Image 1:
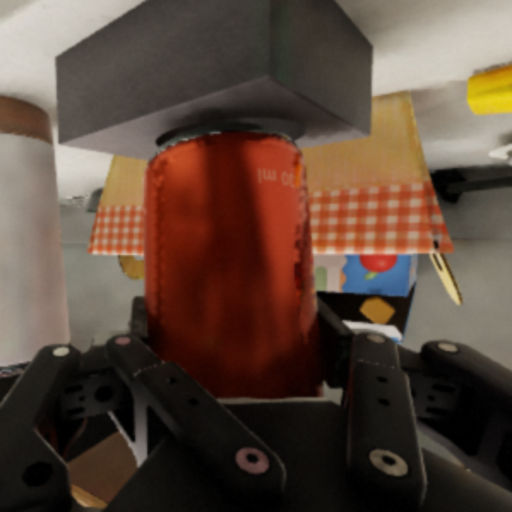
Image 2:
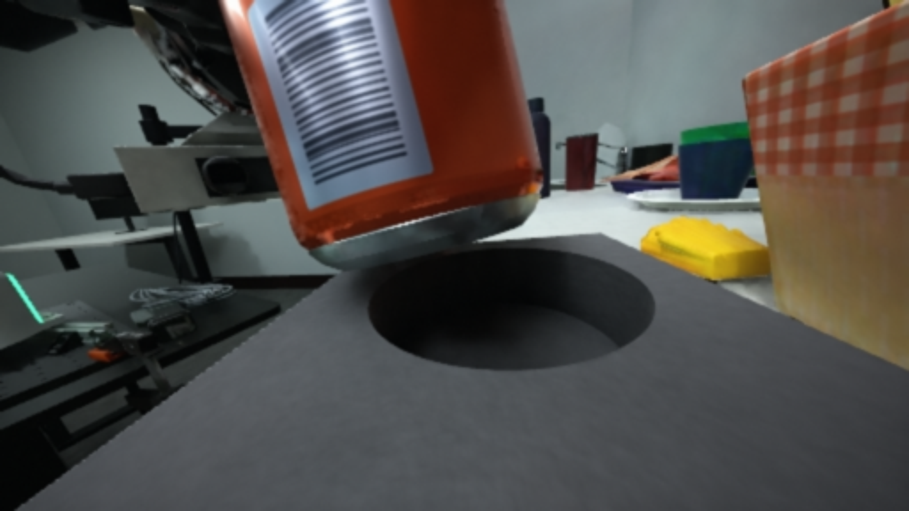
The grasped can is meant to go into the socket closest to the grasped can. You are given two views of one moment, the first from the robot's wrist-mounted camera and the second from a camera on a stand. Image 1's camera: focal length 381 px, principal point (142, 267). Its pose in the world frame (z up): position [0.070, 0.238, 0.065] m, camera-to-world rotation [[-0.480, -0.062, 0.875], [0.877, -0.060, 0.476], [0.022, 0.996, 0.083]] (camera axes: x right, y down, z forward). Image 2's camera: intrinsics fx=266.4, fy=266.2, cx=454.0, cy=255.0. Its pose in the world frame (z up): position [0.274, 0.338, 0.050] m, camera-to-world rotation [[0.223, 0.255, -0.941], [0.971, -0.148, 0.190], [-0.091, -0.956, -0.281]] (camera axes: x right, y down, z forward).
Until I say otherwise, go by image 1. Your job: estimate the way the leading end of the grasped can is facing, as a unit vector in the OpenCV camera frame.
[-0.02, -0.99, 0.15]
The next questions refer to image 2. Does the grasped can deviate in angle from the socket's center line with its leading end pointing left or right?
Right
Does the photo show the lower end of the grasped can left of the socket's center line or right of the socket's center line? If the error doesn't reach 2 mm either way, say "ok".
Left
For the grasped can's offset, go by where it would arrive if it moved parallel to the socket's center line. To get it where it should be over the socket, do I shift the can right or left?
right
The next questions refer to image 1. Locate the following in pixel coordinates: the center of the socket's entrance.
(227, 139)
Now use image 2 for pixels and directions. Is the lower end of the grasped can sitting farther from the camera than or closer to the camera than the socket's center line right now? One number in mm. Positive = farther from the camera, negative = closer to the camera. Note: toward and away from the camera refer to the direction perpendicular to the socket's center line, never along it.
7.7
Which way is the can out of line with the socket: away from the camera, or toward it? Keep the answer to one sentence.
It is out of line away from the camera.
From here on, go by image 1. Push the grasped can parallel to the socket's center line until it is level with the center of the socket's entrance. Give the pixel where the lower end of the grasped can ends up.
(219, 130)
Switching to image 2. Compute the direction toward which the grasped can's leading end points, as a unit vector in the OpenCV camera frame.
[0.25, 0.96, 0.11]
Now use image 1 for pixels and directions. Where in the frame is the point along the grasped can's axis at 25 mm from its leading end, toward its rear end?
(222, 209)
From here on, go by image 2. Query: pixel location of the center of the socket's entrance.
(498, 281)
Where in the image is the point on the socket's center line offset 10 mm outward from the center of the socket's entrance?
(497, 245)
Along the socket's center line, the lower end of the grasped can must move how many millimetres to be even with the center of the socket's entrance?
9.6 mm
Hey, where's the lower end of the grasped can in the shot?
(434, 245)
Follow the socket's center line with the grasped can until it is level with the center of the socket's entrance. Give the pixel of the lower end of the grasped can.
(438, 276)
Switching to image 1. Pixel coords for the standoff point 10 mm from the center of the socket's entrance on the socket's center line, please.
(227, 161)
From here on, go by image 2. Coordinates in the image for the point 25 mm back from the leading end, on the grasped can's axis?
(411, 158)
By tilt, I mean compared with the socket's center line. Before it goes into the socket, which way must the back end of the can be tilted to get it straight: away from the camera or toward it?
The back end must be tilted 10° toward the camera.
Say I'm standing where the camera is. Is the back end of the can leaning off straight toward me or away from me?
Away
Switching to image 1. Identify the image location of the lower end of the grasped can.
(219, 153)
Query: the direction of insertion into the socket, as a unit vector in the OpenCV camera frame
[-0.02, -1.00, -0.08]
